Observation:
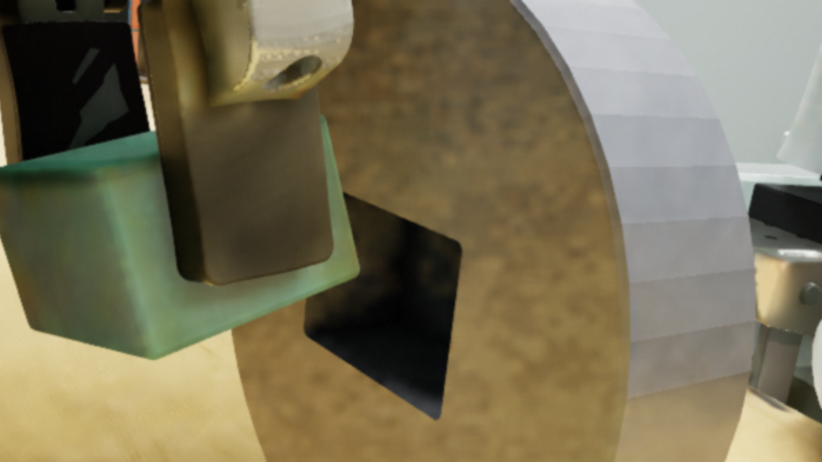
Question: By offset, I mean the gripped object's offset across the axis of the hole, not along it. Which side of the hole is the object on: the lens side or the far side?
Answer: the far side
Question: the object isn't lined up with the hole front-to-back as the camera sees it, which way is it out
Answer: back, away from the camera
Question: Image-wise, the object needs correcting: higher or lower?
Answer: Lower
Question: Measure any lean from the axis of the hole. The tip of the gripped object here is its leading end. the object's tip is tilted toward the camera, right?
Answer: no
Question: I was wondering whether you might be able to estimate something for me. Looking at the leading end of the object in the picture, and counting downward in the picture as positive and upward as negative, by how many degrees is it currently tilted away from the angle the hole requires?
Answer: -14°
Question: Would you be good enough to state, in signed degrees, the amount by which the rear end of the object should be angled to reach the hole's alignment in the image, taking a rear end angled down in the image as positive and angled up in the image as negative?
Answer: -14°
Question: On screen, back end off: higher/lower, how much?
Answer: Lower, 14°
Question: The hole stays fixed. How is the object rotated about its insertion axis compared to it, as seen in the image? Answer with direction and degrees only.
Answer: counterclockwise 12 degrees
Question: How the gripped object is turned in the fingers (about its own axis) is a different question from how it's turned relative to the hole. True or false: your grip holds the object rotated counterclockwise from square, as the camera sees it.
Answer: True
